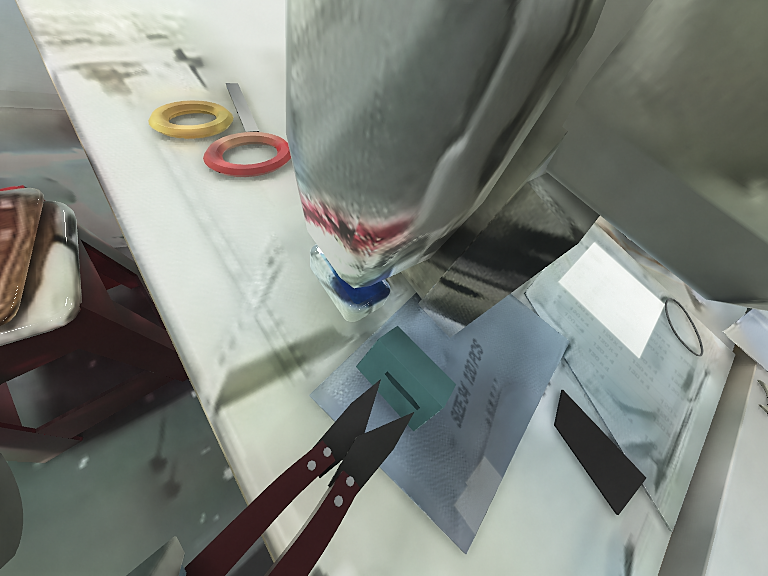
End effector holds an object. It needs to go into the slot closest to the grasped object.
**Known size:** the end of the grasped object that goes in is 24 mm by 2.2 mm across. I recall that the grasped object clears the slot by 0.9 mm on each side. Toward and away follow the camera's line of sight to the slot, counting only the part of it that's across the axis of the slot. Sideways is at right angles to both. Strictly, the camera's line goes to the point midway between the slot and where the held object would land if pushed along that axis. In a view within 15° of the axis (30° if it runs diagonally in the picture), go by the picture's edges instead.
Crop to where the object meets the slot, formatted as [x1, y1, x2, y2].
[220, 236, 560, 576]
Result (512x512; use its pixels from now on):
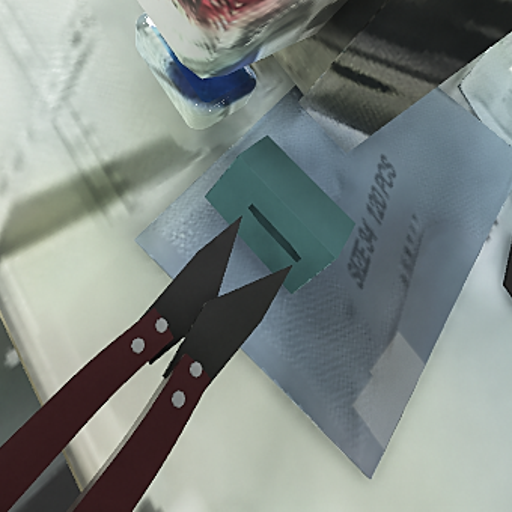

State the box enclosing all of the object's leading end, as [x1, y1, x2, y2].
[240, 215, 293, 265]

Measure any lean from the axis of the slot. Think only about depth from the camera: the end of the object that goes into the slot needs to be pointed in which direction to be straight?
Away from the camera

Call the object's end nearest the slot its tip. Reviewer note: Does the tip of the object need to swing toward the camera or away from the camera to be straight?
The tip needs to swing 5.5° away from the camera.

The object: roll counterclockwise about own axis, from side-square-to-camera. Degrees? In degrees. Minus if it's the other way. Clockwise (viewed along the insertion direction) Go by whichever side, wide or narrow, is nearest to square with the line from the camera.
0.3

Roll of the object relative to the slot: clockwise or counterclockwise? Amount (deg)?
counterclockwise, 4.7°

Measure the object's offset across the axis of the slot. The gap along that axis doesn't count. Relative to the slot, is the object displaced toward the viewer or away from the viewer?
Toward the viewer

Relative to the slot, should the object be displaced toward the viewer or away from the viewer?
Away from the viewer

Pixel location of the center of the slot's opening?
x=274, y=232

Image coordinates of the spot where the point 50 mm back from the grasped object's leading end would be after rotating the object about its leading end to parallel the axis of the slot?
x=163, y=361

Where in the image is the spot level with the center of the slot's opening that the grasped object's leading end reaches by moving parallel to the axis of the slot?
x=282, y=220

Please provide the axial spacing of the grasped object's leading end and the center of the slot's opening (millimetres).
12.9 mm

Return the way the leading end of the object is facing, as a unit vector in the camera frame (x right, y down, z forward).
[0.54, -0.27, 0.80]

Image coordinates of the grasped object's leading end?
x=266, y=240

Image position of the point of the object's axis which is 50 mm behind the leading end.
x=156, y=370
